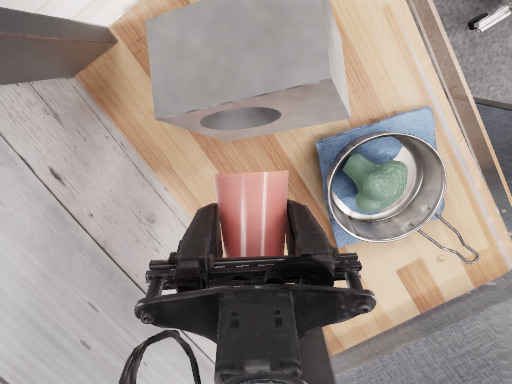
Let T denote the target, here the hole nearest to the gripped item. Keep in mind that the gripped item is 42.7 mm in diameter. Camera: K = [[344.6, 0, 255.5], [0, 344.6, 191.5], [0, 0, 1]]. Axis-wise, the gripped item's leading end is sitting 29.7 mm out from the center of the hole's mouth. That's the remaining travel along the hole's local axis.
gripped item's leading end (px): (251, 172)
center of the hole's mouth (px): (240, 119)
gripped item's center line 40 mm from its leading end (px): (254, 241)
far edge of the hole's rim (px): (242, 129)
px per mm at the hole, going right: 1.8
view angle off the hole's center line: 76 degrees
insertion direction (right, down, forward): [-0.11, -0.99, 0.04]
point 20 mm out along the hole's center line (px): (244, 154)
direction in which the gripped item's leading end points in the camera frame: [-0.05, -1.00, -0.05]
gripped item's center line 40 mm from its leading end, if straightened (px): (258, 242)
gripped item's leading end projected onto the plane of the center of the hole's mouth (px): (245, 120)

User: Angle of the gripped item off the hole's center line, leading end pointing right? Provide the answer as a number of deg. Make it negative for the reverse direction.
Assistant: 3

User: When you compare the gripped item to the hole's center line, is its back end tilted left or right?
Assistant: left

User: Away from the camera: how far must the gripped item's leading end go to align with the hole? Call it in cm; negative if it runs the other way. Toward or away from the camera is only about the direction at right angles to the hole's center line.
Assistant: -0.31

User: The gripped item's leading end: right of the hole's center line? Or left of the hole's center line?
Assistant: right

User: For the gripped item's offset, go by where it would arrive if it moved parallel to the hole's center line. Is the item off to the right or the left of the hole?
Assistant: It's off to the right.

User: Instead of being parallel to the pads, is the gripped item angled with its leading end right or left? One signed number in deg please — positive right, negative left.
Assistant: 0

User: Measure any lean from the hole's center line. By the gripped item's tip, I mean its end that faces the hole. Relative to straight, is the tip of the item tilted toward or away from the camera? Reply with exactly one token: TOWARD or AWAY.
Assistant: TOWARD
